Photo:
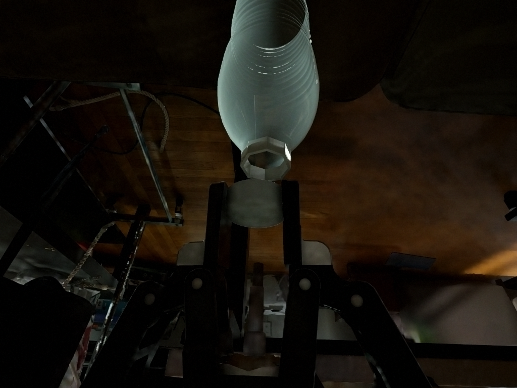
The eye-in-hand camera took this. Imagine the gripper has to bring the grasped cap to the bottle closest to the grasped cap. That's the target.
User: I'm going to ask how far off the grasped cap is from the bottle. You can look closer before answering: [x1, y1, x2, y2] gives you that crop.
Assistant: [180, 100, 310, 230]
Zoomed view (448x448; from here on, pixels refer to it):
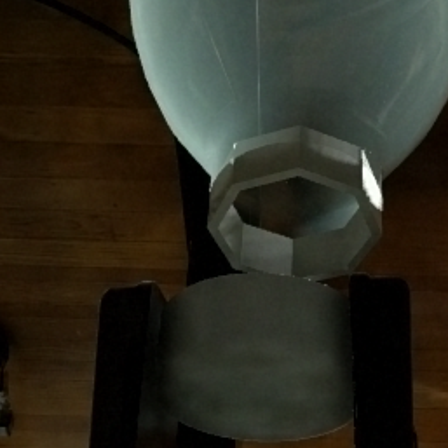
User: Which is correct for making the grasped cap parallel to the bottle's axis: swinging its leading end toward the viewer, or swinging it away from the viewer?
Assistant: away
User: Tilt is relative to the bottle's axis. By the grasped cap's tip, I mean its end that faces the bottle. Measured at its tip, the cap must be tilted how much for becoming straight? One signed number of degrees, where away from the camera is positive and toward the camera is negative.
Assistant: +7°
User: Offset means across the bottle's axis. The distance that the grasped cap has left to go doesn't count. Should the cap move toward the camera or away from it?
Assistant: toward
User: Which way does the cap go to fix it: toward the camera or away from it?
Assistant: Toward the camera, 8.7 mm.
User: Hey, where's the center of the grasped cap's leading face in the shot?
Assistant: (264, 327)
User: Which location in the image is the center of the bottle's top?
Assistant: (294, 232)
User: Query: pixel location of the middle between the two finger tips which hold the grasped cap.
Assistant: (262, 305)
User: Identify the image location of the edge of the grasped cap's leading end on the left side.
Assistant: (160, 323)
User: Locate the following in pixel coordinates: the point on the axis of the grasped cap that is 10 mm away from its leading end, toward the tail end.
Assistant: (261, 391)
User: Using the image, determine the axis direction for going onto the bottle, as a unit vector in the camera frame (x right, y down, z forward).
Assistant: [0.03, -0.81, 0.59]
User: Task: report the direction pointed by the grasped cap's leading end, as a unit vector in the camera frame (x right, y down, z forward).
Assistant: [0.04, -0.87, 0.49]
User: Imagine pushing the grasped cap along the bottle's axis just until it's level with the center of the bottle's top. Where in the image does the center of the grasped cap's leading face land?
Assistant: (266, 270)
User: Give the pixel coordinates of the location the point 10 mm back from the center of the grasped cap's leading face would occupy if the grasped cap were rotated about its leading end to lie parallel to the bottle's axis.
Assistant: (261, 387)
